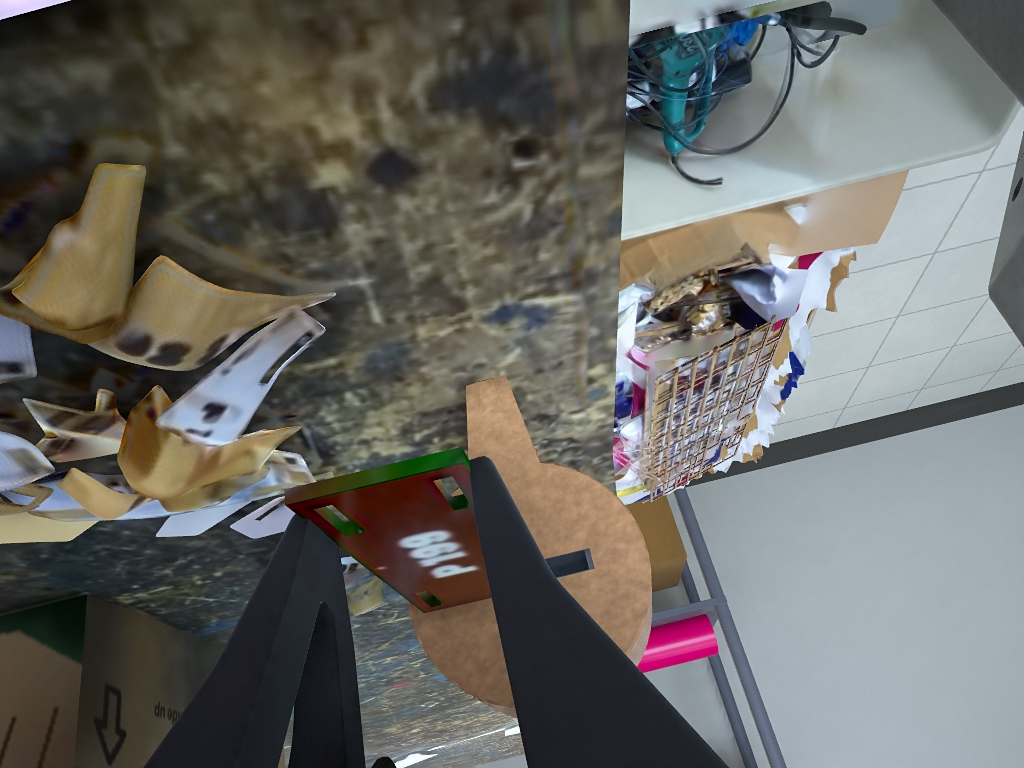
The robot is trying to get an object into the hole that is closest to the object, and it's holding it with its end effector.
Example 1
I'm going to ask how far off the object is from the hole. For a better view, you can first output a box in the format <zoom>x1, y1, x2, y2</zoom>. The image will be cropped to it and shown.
<zoom>250, 300, 650, 700</zoom>
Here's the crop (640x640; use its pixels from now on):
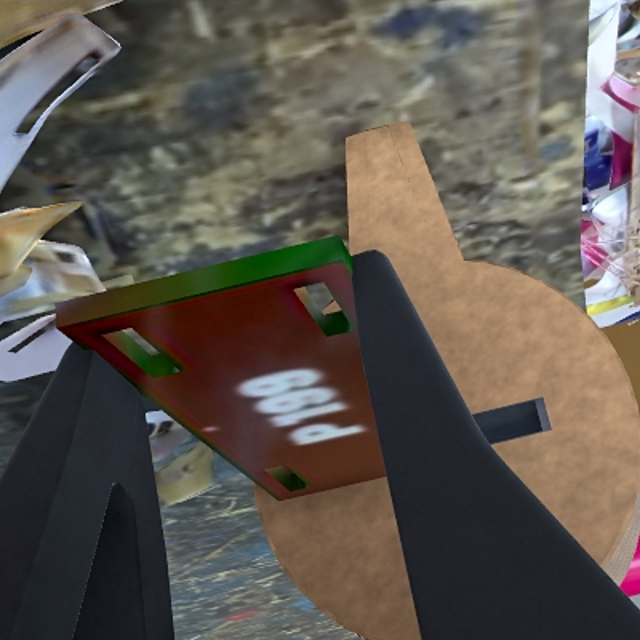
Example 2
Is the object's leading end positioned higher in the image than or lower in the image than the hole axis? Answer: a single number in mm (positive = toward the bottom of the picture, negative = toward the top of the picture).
4.6
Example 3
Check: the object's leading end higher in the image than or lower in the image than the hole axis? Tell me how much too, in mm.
lower, 4.6 mm
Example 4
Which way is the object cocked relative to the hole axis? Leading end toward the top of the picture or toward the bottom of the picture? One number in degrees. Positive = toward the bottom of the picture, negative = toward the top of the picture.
-1
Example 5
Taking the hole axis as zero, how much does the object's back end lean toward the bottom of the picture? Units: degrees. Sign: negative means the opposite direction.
1
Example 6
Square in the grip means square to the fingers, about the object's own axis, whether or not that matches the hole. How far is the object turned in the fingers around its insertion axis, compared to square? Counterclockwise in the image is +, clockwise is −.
-2°
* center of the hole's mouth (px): (441, 439)
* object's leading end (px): (366, 472)
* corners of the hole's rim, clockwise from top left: (343, 447), (534, 400), (542, 430), (348, 478)
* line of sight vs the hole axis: 17 degrees
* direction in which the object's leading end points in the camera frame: [0.17, 0.47, 0.86]
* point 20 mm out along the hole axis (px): (420, 401)
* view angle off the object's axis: 18 degrees
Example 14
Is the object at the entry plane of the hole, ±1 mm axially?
yes
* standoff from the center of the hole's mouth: 0.1 mm
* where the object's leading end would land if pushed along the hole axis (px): (367, 472)
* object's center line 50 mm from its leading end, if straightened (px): (280, 370)
